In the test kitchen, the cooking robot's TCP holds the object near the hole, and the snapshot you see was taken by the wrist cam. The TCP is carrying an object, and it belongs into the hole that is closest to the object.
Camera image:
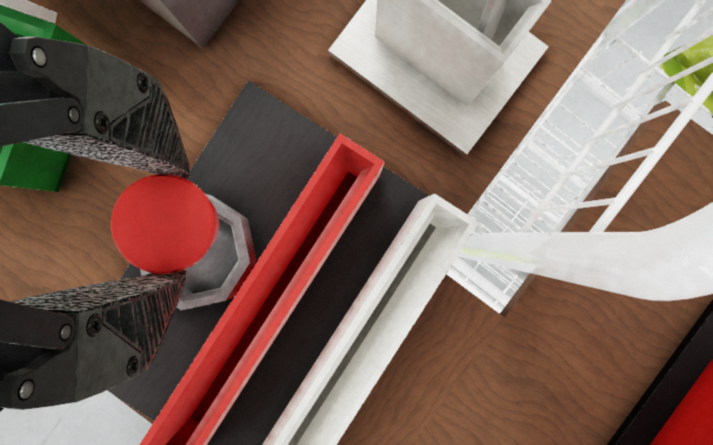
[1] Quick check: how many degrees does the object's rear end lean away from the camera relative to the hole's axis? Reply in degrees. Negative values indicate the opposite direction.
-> -6.5
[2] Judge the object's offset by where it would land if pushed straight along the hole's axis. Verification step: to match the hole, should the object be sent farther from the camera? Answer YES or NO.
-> YES
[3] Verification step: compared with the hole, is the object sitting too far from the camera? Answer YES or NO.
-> NO
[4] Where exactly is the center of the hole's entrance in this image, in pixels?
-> (192, 251)
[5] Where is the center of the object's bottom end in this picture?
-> (184, 224)
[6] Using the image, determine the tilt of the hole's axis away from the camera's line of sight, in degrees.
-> 19.8°
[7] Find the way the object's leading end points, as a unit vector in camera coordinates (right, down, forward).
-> [-0.10, 0.01, 0.99]
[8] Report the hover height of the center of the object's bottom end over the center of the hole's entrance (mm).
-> 10.9 mm
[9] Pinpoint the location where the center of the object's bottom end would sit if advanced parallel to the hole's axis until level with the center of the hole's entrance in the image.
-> (192, 224)
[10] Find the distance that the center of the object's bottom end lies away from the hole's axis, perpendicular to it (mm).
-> 13.3 mm
